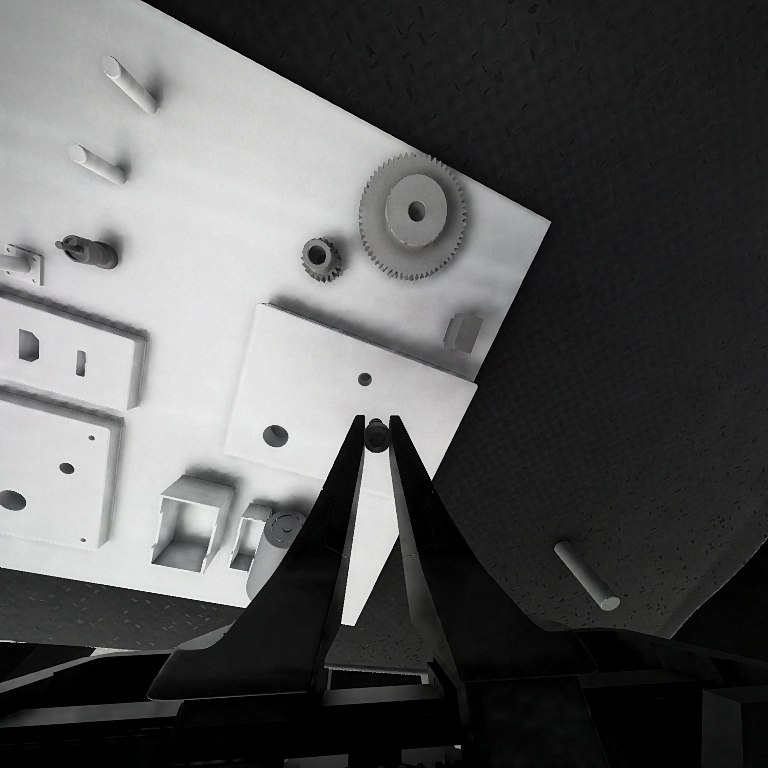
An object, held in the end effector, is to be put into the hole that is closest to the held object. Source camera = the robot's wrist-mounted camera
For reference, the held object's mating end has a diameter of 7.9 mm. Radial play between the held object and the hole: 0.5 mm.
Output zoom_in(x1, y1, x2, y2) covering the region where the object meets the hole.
zoom_in(310, 340, 430, 460)
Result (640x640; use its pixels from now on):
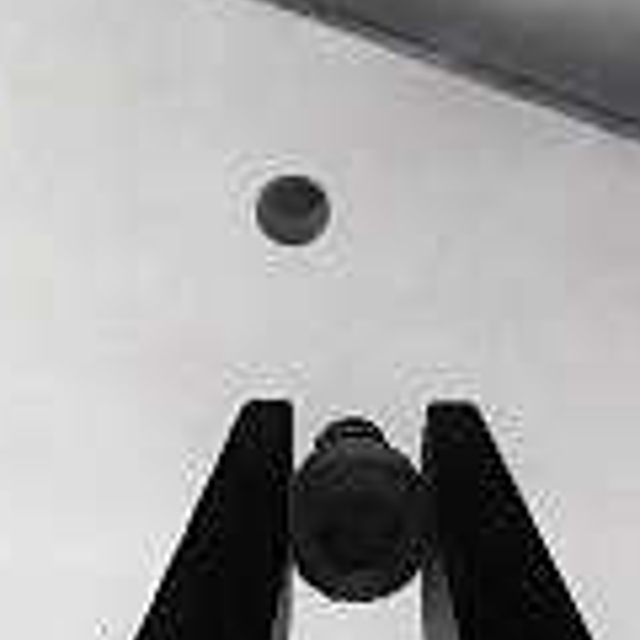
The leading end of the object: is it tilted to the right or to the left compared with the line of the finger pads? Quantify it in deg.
0 degrees
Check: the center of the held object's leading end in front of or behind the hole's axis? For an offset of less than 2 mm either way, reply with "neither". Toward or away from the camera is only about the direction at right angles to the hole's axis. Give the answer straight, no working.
Behind
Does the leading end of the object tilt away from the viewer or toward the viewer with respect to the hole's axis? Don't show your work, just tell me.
Away
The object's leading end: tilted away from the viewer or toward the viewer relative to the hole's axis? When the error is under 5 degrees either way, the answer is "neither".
Away
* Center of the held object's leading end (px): (351,452)
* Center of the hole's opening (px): (293,210)
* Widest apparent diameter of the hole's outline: 73 px
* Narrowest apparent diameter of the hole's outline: 70 px
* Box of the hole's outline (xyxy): [256, 175, 329, 246]
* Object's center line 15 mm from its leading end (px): (355,489)
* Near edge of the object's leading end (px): (349,414)
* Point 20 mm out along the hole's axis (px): (292,256)
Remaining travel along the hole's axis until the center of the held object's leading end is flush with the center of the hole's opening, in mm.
Hard to tell when looking along the axis: probably 24 to 41 mm. A look from the side would help.
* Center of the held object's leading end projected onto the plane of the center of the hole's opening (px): (342,352)
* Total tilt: 13 degrees
